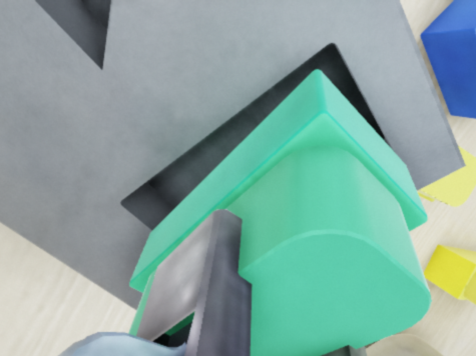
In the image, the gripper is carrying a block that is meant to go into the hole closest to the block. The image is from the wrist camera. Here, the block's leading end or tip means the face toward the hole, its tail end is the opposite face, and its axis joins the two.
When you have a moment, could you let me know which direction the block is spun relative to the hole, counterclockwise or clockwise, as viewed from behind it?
Counterclockwise
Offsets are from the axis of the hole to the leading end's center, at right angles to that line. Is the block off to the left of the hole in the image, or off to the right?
It's off to the right.
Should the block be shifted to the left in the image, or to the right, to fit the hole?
It should be shifted to the left.
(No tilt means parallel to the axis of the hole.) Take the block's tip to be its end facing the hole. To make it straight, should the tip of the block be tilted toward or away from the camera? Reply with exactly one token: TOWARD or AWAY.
AWAY
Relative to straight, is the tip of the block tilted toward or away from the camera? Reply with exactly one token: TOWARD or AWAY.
TOWARD
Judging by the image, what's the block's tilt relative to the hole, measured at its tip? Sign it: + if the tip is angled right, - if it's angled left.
2.4°
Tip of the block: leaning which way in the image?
Right
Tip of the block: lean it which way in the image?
Left
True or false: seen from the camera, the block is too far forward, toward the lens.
False
